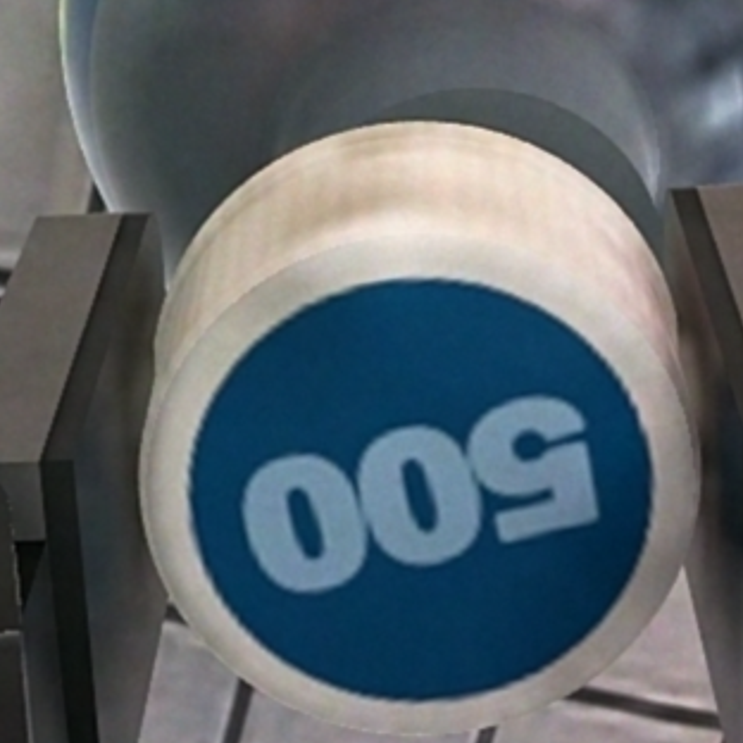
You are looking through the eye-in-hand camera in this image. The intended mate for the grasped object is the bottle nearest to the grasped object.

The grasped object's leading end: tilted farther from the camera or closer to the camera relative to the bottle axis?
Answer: Farther
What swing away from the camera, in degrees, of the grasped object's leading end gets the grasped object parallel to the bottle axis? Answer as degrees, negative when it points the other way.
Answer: -2
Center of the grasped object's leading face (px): (418, 371)
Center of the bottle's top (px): (473, 270)
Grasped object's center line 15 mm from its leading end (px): (421, 478)
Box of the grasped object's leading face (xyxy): [154, 120, 679, 607]
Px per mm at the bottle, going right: 15.4
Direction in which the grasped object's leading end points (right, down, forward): [-0.04, -0.30, 0.95]
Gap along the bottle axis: 15 mm
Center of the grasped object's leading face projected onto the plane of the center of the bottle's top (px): (412, 273)
